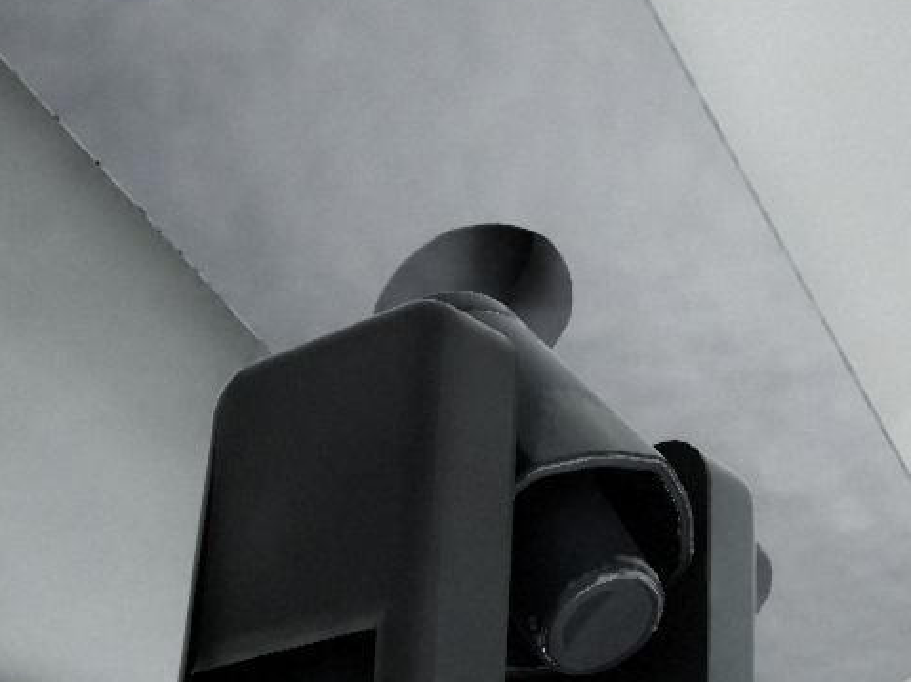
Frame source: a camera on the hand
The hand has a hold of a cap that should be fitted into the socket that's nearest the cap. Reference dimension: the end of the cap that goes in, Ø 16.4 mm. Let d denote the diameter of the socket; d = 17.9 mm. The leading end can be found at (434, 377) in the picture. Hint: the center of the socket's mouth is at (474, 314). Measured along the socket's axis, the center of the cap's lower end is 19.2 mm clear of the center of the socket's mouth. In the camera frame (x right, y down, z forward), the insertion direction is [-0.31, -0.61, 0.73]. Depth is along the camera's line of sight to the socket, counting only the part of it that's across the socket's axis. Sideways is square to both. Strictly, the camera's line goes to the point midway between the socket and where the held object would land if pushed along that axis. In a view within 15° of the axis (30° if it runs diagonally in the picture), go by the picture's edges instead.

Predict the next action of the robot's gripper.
Tilt the cap's back end 5 degrees to the left, pivoting on its leading end. Move the cap 0.0050 m to the right and 0.0120 m further from the camera. Then guide it straight in.
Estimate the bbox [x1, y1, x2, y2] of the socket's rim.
[373, 223, 572, 398]
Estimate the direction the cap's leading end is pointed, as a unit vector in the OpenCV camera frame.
[-0.39, -0.58, 0.72]
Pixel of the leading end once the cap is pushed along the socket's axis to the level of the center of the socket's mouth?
(367, 239)
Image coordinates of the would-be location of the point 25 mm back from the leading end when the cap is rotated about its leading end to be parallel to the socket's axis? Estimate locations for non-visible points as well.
(548, 609)
